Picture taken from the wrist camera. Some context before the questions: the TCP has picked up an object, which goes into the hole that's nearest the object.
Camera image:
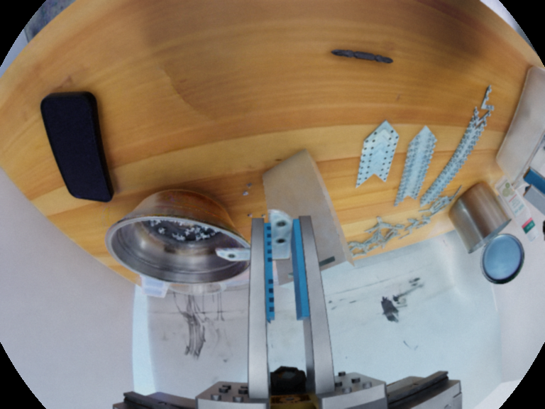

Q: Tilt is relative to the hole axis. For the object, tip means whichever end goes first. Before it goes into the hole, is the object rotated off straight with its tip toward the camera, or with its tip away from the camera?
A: It's rotated with its tip toward the camera.
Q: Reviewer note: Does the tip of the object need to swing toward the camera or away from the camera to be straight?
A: The tip needs to swing 13.1° away from the camera.
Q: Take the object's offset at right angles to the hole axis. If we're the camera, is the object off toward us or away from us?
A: toward us
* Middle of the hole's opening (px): (310, 267)
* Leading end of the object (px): (290, 258)
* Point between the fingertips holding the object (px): (280, 229)
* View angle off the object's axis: 47.3°
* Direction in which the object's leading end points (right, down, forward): [0.72, 0.47, 0.52]
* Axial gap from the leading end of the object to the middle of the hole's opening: 33.6 mm
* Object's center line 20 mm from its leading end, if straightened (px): (272, 249)
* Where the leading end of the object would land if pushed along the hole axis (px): (312, 269)
